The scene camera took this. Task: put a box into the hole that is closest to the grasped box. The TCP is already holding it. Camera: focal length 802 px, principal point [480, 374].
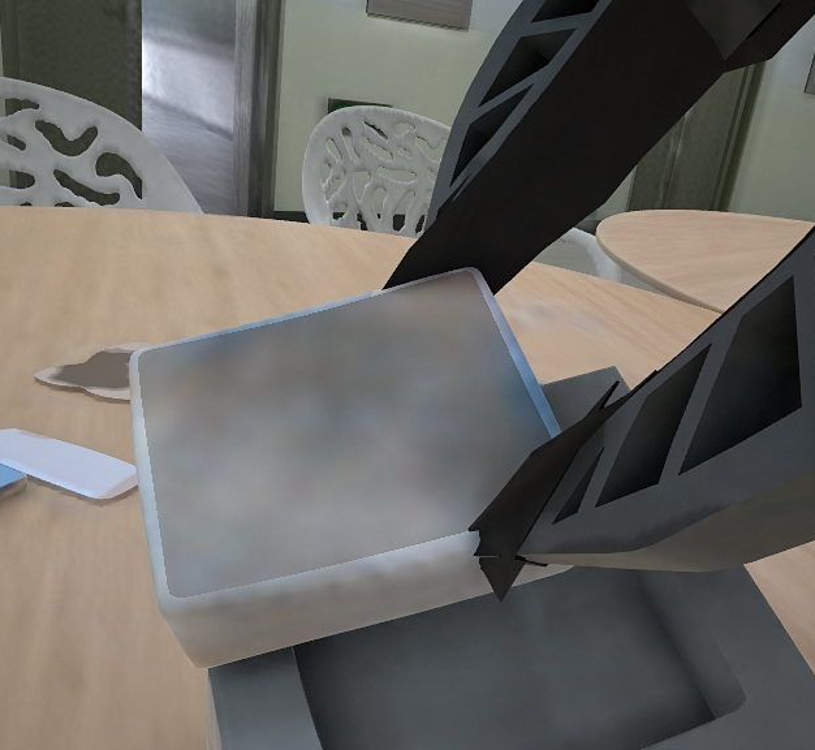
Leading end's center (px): [357, 496]
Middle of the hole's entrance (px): [496, 618]
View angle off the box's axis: 35°
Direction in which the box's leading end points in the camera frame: [0.02, 0.68, 0.73]
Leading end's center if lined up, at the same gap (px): [499, 604]
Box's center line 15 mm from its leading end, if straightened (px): [352, 446]
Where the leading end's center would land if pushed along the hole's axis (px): [358, 512]
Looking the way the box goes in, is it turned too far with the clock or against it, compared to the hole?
With it
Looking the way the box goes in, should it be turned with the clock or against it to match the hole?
Against it
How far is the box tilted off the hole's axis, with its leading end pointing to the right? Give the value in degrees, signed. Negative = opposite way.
5
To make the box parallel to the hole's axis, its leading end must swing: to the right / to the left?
Left
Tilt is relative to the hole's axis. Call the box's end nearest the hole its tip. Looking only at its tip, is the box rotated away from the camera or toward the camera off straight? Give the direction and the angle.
Toward the camera, 2°
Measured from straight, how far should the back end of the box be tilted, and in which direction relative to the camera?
2°, toward the camera
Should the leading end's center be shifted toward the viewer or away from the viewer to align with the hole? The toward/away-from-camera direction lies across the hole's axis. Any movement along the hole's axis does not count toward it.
Toward
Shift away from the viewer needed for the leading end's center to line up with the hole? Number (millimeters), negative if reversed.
-19.6
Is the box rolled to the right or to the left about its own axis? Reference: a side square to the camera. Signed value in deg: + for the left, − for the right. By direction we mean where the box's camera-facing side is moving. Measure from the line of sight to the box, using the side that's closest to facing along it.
-1
